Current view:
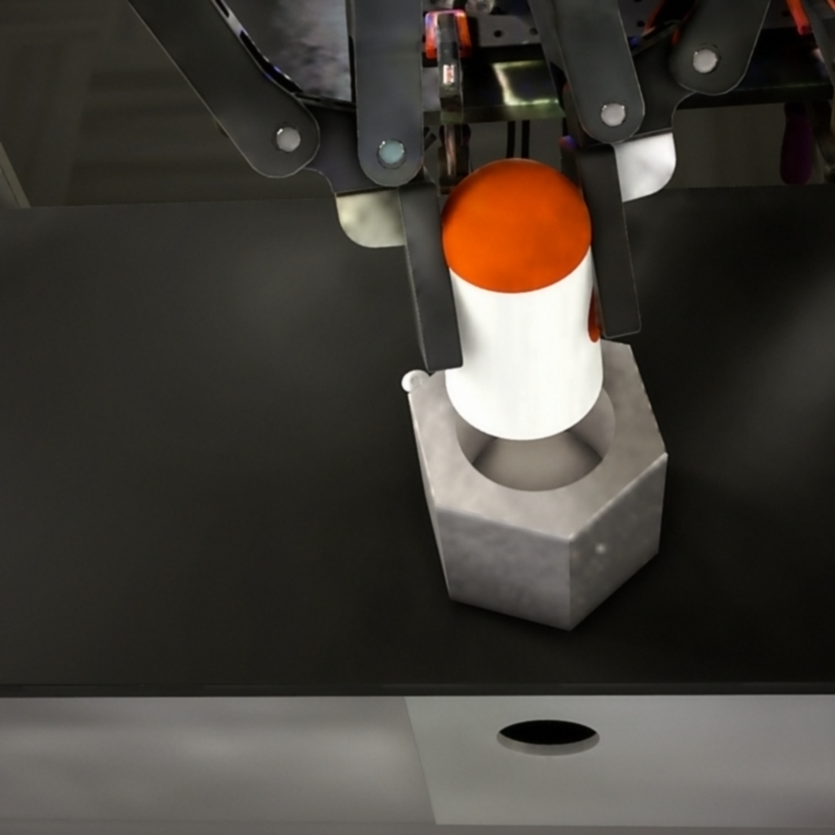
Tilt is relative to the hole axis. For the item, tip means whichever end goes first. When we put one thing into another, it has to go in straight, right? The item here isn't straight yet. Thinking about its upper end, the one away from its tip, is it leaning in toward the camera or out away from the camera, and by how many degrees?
Out away from the camera, 4.2 degrees.
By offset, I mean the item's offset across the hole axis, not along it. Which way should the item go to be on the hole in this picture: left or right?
right
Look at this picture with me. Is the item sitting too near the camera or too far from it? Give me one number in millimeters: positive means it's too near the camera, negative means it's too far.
-6.0 mm
